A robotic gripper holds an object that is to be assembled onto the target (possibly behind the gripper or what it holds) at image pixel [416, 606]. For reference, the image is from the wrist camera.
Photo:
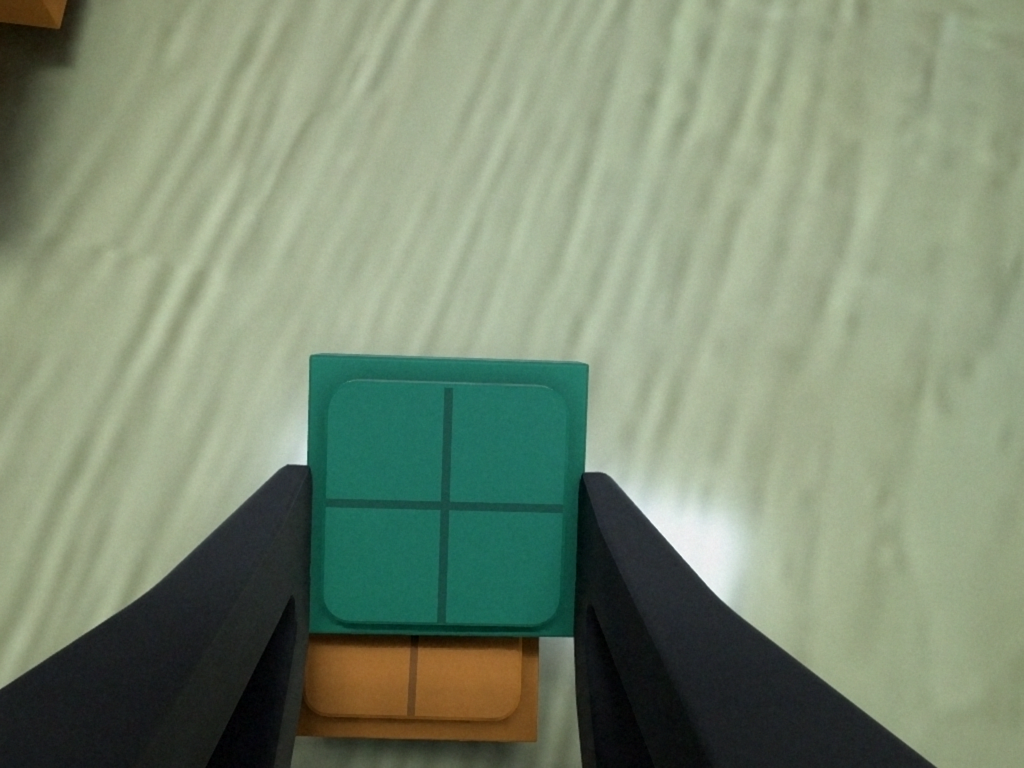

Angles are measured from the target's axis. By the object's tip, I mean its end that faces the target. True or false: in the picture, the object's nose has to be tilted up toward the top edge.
False
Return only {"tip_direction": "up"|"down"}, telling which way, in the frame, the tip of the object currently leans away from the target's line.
{"tip_direction": "up"}
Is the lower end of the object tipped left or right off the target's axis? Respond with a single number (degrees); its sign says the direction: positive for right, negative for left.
0
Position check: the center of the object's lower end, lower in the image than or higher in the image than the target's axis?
Higher
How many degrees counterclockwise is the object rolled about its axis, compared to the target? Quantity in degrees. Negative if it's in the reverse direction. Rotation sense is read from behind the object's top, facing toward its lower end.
1
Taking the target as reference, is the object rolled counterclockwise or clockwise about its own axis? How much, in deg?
1 degree counterclockwise
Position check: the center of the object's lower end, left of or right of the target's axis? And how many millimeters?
3.5 mm right
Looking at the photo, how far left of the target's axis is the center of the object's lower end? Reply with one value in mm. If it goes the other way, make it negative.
-3.5
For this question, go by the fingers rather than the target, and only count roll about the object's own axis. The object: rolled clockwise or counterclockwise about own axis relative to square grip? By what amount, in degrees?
0 degrees
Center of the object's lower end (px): (446, 486)
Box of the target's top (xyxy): [298, 495, 527, 723]
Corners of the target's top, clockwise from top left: (316, 495), (527, 503), (521, 723), (298, 717)
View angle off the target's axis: 3 degrees
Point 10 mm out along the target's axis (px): (414, 602)
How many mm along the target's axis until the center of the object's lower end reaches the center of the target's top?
Unclear from nearly end-on: about 2 to 16 mm. A side view would help.
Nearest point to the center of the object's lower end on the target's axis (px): (415, 604)
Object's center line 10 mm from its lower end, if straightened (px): (447, 471)
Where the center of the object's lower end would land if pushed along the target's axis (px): (446, 493)
